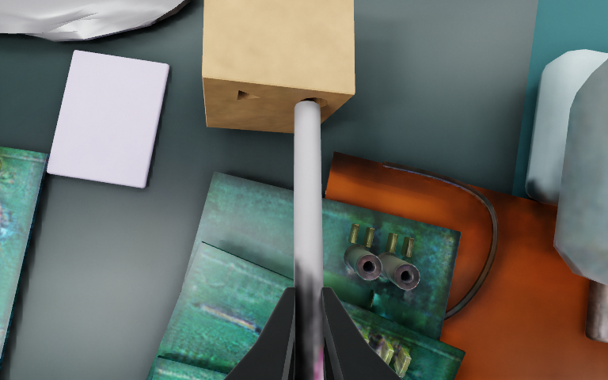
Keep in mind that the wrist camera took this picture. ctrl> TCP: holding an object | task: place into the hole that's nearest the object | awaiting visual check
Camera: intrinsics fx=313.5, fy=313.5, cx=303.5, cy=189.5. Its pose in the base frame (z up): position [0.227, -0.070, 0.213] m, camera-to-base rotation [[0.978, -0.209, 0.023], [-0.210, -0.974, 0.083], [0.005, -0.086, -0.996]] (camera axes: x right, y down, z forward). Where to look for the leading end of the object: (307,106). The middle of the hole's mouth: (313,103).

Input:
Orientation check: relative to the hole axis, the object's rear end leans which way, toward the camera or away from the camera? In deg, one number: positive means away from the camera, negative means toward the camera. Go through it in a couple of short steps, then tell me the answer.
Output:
If it were straight, the object would be seen about 70° from end-on
It's seen about 62° from end-on
Its rear end leans 70 - 62 = 8° toward the camera, so its leading end points away from the camera
So: -8
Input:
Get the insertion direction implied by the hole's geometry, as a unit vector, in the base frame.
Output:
[0.21, 0.98, 0.00]
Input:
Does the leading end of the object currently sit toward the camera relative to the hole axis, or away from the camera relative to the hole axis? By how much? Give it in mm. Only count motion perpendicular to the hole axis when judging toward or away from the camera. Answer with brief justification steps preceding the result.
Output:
Leading end at (307,106), hole at (313,103)
Gap along the axis ≈ 1.9 mm
Pushed straight in, it lands at (307,101)
Its miss has a component of 1.7 px toward the camera
Scale that way ≈ 0.94 px/mm
Offset = 1.7 / 0.94 = 1.8 mm
So: toward, 1.8 mm
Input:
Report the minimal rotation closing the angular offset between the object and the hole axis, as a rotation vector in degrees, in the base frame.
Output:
[8, -2, 0]
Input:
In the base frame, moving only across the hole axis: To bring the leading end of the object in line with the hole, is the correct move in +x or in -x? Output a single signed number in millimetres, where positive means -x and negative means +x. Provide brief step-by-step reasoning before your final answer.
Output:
Move right ≈ 2.4 mm, along [0.98, -0.21, 0.03]
Move away from the camera ≈ 1.8 mm, along [0.03, -0.01, -1.00]
x: 2.4 × 0.98 + 1.8 × 0.03 = 2.4 mm
So: -2.4
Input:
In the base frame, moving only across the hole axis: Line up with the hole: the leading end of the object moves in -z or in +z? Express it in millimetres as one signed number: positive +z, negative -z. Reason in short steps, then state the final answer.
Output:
Move right ≈ 2.4 mm, along [0.98, -0.21, 0.03]
Move away from the camera ≈ 1.8 mm, along [0.03, -0.01, -1.00]
z: 2.4 × 0.03 + 1.8 × -1.0 = -1.7 mm
So: -1.7
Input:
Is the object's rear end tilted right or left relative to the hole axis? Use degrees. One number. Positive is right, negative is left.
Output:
0
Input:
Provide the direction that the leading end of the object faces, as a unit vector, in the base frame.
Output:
[0.20, 0.97, -0.15]
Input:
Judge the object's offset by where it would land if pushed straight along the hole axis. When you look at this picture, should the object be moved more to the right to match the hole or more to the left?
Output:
right
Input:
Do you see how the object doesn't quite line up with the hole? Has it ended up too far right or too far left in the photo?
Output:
It's ended up too far left.
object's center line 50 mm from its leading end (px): (308,236)
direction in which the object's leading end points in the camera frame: [0.00, -0.97, 0.23]
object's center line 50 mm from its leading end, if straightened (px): (307,236)
